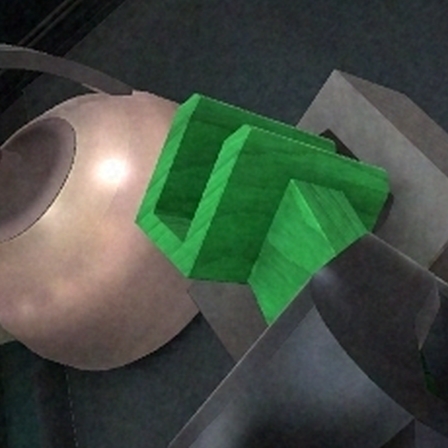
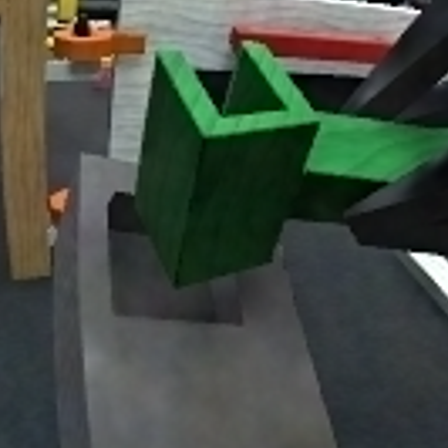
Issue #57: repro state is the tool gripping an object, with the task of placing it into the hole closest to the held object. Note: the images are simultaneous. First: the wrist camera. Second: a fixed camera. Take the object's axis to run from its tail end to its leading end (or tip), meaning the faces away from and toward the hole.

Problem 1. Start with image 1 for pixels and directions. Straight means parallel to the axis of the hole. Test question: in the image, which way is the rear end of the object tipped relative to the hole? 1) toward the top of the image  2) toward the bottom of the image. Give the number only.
1
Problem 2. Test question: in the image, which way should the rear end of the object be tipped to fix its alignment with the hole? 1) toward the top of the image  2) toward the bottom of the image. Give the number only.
2
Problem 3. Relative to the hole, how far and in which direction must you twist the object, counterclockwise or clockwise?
Twist it 16° clockwise.
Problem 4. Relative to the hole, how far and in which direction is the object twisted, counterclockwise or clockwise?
It's twisted 16° counterclockwise.
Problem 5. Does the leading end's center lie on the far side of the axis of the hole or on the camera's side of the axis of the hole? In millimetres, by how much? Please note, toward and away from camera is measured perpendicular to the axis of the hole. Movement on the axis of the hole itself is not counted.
Camera's side, 7.7 mm
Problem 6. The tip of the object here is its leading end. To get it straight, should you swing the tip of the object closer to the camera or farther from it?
farther
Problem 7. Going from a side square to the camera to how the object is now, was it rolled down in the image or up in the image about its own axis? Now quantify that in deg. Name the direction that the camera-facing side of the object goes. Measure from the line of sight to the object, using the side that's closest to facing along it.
Down, 16°
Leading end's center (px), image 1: (337,214)
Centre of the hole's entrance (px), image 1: (320,216)
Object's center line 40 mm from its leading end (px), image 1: (185,179)
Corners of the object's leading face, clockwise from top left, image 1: (331,140), (397,177), (343,294), (284,246)
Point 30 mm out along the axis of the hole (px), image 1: (228,212)
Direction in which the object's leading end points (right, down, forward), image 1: [0.67, 0.16, 0.72]
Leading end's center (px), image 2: (197,228)
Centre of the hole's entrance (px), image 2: (171,255)
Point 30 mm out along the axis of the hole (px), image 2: (220,154)
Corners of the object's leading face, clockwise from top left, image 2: (128,194), (219,176), (271,264), (174,290)
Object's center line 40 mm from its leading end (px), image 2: (234,79)
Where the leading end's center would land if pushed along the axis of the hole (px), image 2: (192,240)
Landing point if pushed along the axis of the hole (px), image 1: (346,214)
